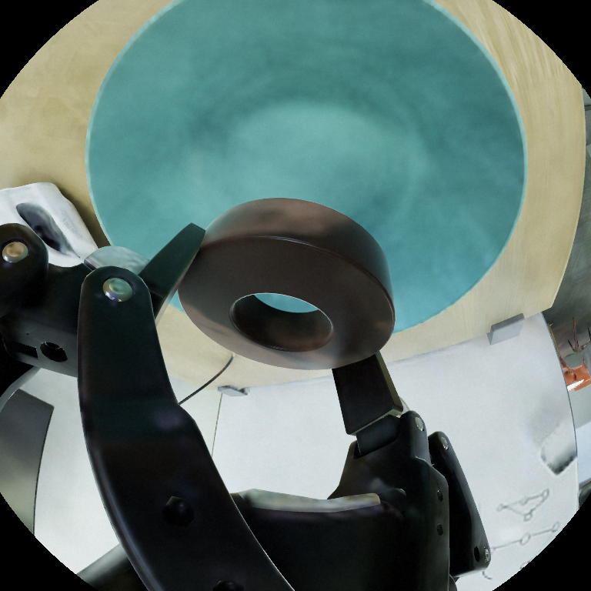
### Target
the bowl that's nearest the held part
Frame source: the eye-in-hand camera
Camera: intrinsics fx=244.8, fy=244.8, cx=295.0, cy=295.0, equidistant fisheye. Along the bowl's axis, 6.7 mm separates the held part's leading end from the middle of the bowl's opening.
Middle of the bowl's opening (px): [298, 238]
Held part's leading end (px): [290, 284]
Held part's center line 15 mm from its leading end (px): [282, 317]
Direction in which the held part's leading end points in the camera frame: [0.16, -0.77, 0.62]
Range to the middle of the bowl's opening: 8.5 cm
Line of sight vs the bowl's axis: 40 degrees
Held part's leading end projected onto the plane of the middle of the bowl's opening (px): [291, 271]
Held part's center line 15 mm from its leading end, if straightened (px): [286, 318]
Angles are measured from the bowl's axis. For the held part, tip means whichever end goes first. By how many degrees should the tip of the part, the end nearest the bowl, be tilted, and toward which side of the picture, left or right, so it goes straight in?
5° to the left
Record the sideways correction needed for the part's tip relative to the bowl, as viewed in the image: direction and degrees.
Left, 5°
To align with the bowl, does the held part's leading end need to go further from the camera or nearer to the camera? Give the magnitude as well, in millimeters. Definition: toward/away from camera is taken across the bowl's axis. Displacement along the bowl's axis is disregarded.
Nearer, 17 mm
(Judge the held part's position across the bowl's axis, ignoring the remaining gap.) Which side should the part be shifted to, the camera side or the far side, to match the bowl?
The camera side, 17 mm.
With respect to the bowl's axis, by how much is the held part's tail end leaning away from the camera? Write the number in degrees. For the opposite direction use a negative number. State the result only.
-1
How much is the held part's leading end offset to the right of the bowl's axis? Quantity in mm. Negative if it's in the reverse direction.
-1
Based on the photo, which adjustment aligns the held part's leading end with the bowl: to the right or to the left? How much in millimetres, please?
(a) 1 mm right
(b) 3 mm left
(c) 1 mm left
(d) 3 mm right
a
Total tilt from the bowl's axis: 5 degrees
